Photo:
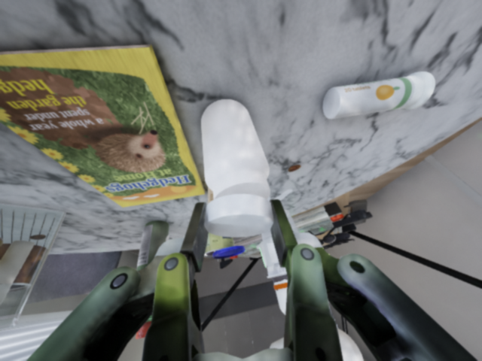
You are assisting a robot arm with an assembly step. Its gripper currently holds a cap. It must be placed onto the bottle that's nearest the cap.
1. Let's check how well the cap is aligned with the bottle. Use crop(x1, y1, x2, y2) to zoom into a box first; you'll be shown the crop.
crop(180, 140, 320, 280)
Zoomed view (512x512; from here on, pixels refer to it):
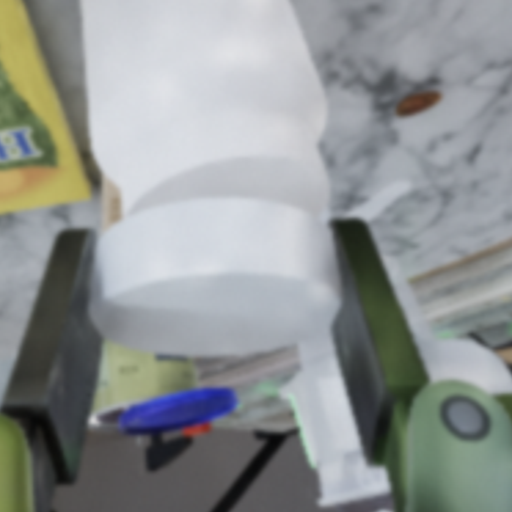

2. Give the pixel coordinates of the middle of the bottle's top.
(229, 216)

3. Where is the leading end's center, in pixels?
(216, 257)

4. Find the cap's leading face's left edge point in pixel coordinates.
(98, 266)

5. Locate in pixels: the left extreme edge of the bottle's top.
(126, 238)

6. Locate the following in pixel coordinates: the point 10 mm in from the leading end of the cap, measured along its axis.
(218, 307)

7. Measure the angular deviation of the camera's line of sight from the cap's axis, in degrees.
66°

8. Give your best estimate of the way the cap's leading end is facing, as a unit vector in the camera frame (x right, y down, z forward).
[-0.05, -0.82, 0.57]

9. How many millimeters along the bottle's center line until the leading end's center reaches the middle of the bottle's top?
6.1 mm

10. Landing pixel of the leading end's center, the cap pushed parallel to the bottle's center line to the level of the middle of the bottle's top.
(210, 229)

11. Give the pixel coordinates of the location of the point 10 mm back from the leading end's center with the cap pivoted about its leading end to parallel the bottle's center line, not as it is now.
(225, 306)

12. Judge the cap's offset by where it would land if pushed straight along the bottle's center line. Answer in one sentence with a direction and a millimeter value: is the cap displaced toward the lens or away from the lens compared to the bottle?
It is displaced 4.0 mm away from the lens.

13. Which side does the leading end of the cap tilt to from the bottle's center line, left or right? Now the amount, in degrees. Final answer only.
right, 8°
